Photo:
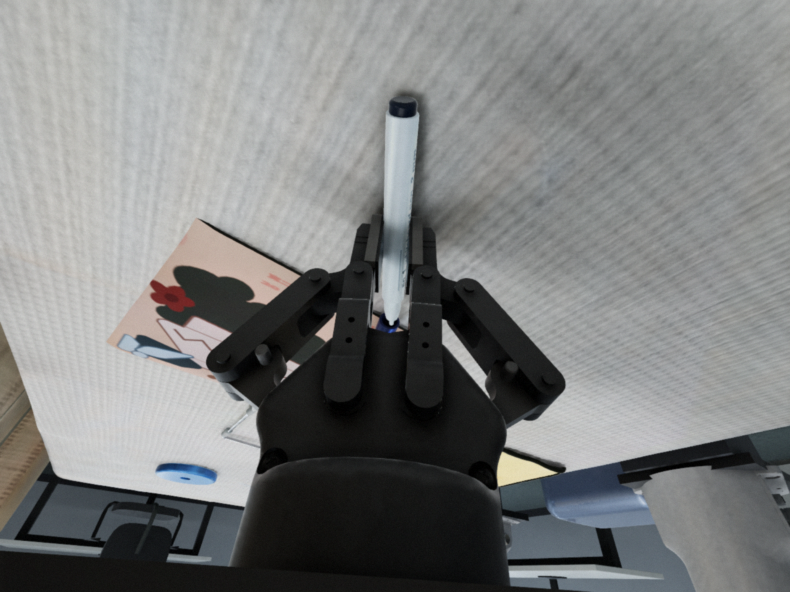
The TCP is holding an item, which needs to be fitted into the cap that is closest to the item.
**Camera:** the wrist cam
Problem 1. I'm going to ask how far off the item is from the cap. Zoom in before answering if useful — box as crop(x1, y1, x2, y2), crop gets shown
crop(350, 280, 450, 380)
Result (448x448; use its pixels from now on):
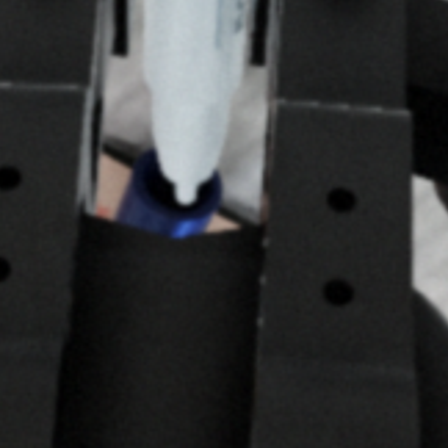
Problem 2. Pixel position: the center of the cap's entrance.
(178, 181)
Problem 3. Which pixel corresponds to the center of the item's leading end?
(185, 196)
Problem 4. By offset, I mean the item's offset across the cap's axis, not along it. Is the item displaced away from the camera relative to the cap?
No
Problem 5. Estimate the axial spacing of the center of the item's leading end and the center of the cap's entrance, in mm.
7.4 mm
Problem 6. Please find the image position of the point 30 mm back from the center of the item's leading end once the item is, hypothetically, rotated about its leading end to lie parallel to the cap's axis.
(244, 71)
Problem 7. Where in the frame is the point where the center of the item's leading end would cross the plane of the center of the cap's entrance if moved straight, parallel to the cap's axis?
(173, 223)
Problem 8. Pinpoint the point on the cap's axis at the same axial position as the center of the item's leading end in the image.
(190, 153)
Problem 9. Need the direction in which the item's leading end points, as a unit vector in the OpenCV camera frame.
[-0.04, 0.71, 0.71]
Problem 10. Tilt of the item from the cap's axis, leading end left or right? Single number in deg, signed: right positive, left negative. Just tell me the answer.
14
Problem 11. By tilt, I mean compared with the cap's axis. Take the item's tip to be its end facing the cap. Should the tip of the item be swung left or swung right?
It should be swung left.
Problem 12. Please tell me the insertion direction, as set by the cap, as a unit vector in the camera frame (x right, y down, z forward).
[-0.27, 0.63, 0.73]
